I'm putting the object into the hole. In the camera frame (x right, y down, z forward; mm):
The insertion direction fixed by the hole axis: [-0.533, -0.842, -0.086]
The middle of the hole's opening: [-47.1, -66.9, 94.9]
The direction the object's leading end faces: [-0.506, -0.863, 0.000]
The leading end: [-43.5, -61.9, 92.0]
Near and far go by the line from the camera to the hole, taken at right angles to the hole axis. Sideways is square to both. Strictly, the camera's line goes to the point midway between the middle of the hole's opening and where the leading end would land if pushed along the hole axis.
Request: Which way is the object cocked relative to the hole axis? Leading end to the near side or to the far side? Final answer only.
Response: far side
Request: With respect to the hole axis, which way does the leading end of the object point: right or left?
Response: right
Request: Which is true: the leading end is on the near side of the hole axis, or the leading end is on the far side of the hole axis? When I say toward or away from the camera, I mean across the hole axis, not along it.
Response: near side
